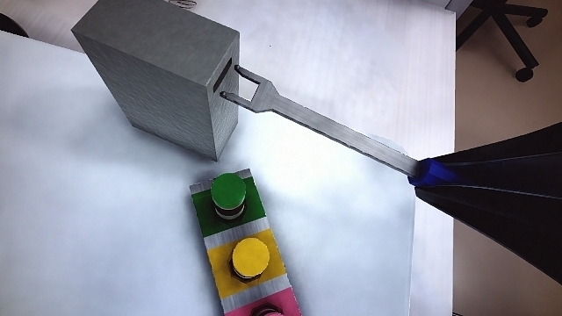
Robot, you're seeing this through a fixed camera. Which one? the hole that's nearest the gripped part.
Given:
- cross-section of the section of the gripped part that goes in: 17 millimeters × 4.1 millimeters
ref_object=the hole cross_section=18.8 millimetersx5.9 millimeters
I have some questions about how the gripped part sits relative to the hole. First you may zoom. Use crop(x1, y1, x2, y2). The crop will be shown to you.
crop(150, 10, 340, 200)
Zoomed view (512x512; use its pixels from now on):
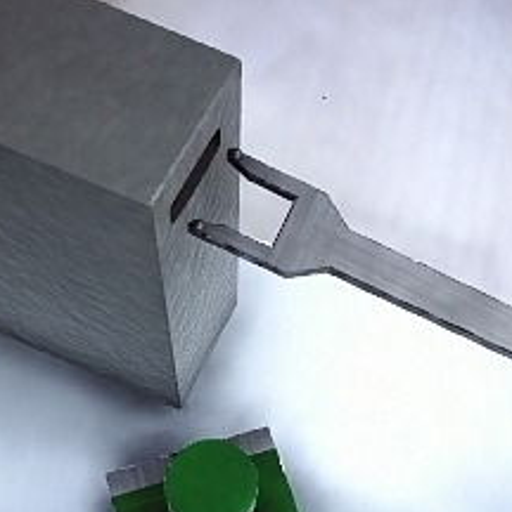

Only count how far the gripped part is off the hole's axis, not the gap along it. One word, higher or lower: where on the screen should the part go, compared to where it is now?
higher

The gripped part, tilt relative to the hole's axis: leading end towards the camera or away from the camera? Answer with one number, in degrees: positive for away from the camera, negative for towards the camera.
-4.6

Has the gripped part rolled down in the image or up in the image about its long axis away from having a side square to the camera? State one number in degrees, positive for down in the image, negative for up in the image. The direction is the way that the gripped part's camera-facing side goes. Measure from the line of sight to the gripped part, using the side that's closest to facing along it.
-23.2

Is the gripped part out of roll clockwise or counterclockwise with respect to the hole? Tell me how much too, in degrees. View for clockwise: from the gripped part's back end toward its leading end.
9.2° counterclockwise

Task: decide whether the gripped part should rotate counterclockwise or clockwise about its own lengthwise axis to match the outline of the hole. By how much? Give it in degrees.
9.2° clockwise
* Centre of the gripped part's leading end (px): (208, 188)
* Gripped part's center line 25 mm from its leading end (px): (344, 252)
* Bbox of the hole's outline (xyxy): [169, 128, 220, 224]
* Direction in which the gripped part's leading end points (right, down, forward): [-0.91, -0.42, -0.06]
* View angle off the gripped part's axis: 78.9°
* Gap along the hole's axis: 2.0 mm
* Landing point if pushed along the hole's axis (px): (197, 183)
